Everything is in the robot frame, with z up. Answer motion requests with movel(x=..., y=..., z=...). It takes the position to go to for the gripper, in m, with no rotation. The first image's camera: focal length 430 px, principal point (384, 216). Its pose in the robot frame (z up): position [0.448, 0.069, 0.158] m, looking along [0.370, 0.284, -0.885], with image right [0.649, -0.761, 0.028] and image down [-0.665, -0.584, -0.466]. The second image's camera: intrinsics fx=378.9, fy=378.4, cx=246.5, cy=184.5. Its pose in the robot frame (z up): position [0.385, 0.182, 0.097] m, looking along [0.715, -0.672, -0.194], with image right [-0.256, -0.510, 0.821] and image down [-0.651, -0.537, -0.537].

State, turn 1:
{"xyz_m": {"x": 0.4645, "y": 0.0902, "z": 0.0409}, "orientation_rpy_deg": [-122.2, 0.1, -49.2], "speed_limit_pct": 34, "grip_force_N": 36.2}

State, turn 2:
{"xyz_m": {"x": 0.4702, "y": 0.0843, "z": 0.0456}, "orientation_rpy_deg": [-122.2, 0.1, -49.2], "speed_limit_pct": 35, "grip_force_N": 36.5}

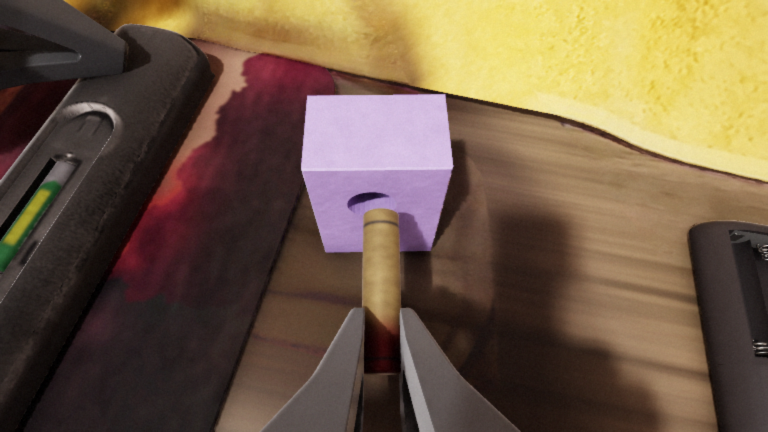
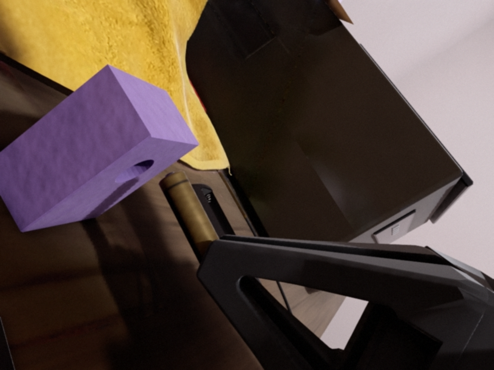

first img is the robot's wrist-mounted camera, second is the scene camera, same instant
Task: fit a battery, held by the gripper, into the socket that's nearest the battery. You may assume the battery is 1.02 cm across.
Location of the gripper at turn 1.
{"x": 0.4645, "y": 0.0902, "z": 0.0409}

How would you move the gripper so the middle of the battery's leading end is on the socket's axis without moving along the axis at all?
movel(x=0.4685, y=0.0862, z=0.0357)

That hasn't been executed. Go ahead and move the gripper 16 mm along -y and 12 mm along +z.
movel(x=0.4702, y=0.0683, z=0.0576)
